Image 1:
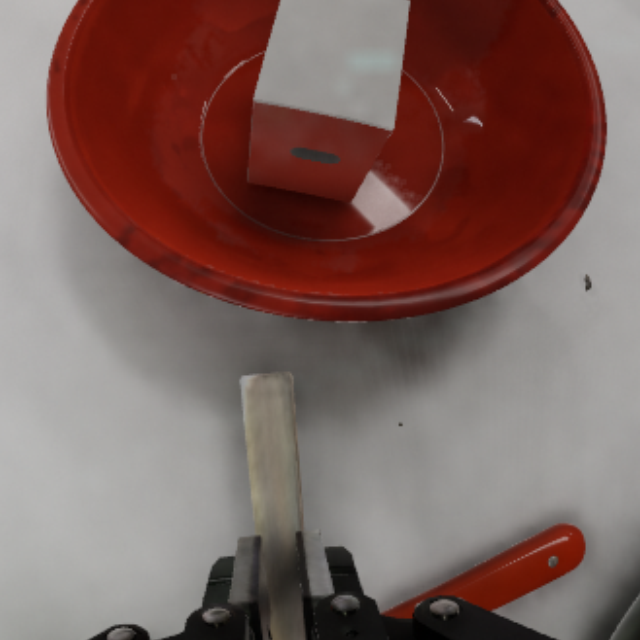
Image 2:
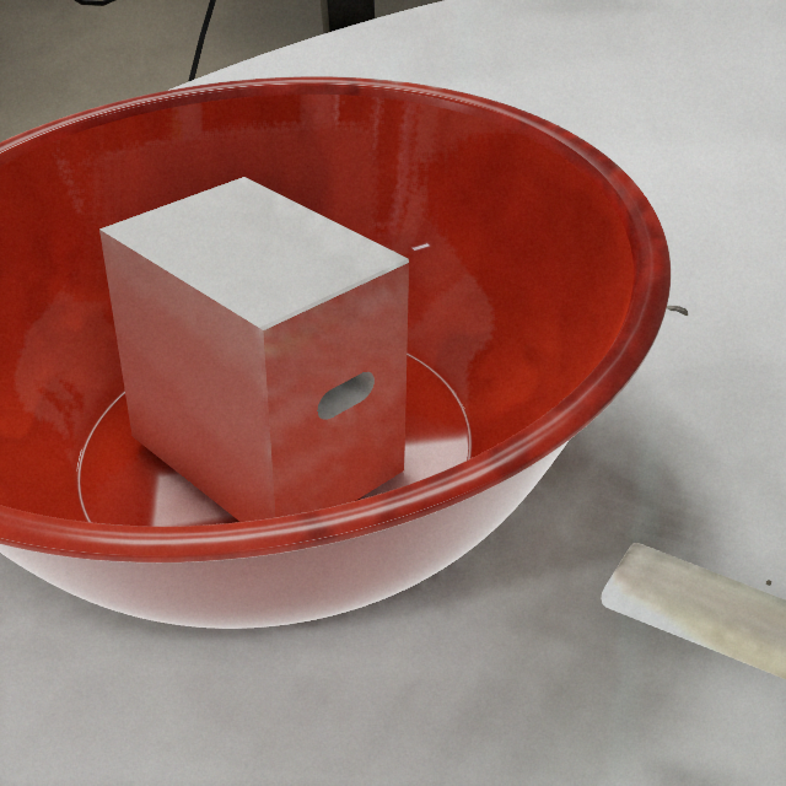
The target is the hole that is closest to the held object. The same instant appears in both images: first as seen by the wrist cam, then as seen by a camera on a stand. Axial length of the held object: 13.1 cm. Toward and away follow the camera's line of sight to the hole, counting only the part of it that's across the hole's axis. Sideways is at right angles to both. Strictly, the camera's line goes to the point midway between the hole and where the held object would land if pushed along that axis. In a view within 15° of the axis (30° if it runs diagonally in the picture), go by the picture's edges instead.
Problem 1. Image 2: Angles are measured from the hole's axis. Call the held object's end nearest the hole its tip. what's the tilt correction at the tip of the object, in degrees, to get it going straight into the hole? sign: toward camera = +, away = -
-9°
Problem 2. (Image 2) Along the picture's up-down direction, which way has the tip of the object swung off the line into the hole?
Downward
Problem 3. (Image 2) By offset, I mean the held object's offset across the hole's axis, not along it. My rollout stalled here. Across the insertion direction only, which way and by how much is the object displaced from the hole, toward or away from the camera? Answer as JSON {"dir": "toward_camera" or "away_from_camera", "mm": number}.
{"dir": "toward_camera", "mm": 2.9}
